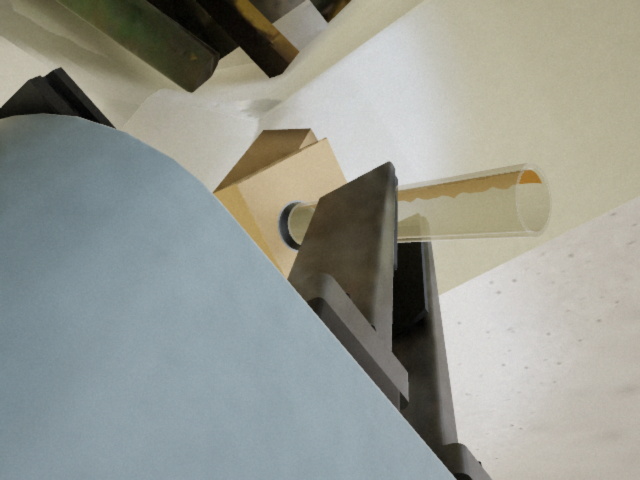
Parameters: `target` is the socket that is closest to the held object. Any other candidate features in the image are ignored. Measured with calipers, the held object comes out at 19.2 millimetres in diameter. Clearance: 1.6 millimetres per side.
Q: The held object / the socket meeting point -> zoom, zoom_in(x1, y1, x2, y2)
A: zoom_in(230, 150, 430, 350)
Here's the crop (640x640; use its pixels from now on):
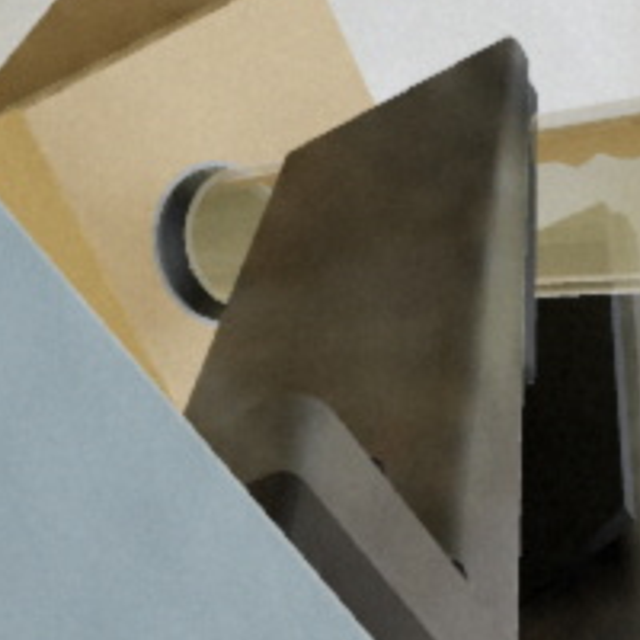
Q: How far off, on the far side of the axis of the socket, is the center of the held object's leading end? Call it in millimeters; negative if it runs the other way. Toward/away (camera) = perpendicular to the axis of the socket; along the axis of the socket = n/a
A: -3
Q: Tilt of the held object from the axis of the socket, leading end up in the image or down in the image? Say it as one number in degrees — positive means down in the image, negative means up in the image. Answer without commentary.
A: -3.6
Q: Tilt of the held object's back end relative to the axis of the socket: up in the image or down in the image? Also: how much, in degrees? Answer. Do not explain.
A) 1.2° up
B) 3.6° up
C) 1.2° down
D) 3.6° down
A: D
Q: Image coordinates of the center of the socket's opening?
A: (224,244)
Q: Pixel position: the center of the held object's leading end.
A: (242,237)
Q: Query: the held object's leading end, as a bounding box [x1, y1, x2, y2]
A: [184, 167, 298, 308]
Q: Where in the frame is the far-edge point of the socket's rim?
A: (284,231)
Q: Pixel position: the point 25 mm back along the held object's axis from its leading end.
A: (363,224)
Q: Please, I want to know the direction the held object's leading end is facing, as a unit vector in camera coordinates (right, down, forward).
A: [-0.61, 0.04, 0.79]
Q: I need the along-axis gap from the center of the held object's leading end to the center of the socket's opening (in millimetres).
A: 9
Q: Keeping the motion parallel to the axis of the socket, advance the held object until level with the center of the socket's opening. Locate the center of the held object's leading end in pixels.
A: (204,246)
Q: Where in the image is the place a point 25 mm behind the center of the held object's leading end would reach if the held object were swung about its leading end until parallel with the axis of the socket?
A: (362,211)
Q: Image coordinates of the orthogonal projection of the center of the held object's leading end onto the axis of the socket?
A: (263,236)
